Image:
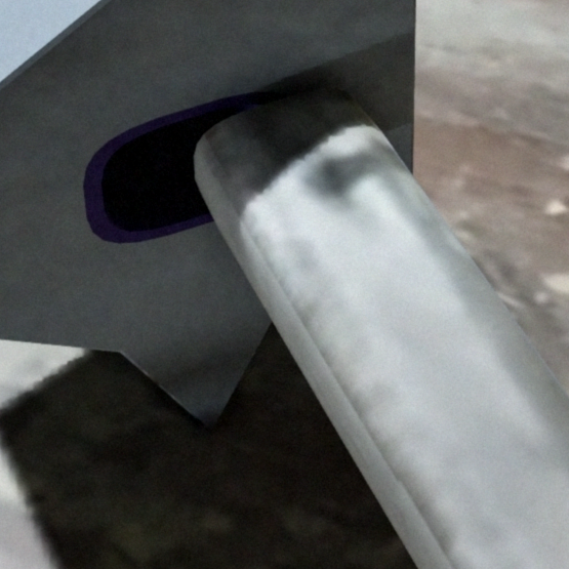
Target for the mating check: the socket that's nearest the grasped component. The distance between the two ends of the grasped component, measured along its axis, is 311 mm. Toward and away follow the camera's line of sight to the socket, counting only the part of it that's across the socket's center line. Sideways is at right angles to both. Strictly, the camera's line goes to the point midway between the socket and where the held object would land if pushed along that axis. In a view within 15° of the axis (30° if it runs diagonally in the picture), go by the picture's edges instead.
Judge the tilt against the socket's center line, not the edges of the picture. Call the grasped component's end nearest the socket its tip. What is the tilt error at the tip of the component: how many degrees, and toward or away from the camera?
4° toward the camera

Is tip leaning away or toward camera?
toward

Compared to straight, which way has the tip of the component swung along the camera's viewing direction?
Toward the camera

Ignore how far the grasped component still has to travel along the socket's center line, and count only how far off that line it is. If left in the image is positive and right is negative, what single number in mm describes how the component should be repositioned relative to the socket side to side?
+12 mm

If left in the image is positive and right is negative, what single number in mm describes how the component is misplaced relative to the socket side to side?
-12 mm

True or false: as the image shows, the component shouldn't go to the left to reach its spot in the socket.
False
